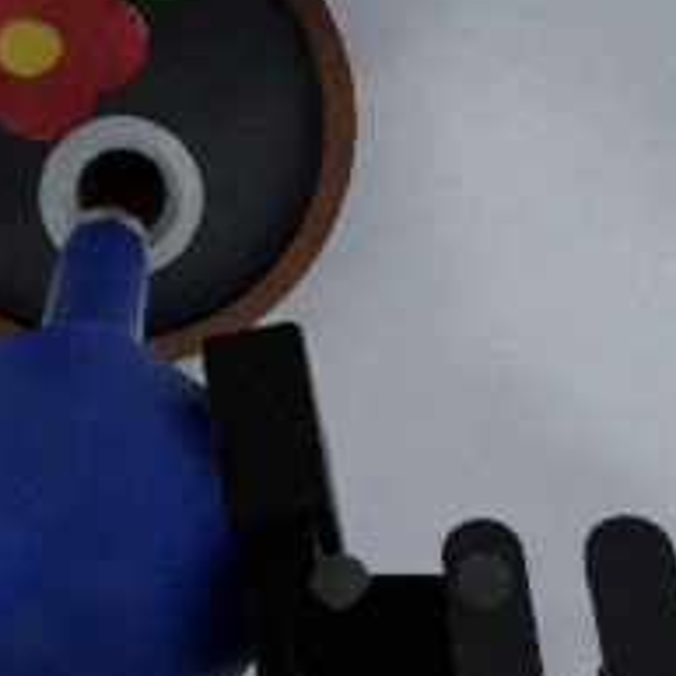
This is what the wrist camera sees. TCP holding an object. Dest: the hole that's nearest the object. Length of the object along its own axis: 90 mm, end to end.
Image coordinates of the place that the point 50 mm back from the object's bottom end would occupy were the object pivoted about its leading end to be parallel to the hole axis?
(72, 375)

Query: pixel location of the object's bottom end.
(107, 240)

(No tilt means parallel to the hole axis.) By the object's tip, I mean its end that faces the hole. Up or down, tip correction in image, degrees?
Down 5.3°

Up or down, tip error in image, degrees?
Up 5.3°

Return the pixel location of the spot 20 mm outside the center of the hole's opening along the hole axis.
(110, 234)

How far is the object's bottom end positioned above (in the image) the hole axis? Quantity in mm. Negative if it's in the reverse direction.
0

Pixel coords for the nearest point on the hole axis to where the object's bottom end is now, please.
(109, 240)

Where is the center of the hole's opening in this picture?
(120, 196)

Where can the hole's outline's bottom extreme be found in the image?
(120, 252)

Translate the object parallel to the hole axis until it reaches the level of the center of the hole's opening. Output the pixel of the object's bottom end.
(119, 196)
